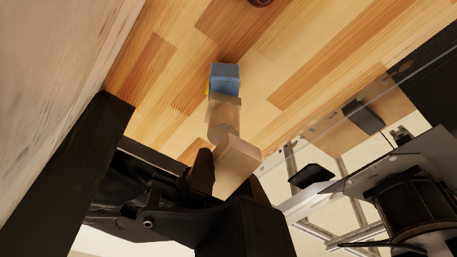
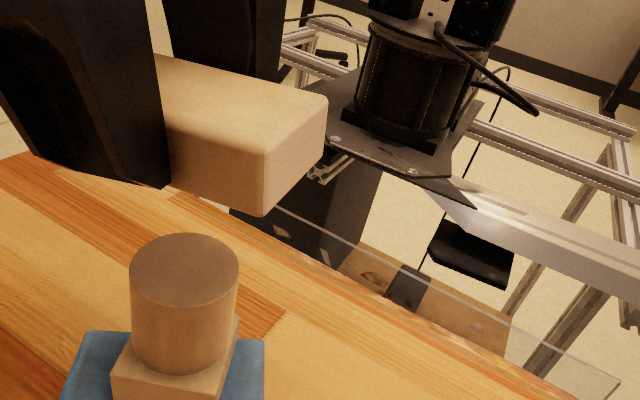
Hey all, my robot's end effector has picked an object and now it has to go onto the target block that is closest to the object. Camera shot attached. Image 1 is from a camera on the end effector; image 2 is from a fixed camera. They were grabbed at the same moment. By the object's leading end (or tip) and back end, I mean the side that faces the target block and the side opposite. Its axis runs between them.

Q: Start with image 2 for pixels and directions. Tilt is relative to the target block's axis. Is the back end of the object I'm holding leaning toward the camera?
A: No.
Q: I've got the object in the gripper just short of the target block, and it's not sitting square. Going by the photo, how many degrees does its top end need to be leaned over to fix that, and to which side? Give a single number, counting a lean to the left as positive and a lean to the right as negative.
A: -7°
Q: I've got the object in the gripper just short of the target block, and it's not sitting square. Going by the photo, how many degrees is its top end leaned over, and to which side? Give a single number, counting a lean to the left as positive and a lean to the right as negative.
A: 7°
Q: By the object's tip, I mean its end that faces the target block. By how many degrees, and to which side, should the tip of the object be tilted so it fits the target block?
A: 7° to the left
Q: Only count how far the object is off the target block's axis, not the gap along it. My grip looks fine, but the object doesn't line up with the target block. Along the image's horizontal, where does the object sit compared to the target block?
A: To the left of it.
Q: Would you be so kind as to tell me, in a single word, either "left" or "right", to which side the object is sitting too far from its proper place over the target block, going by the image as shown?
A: left
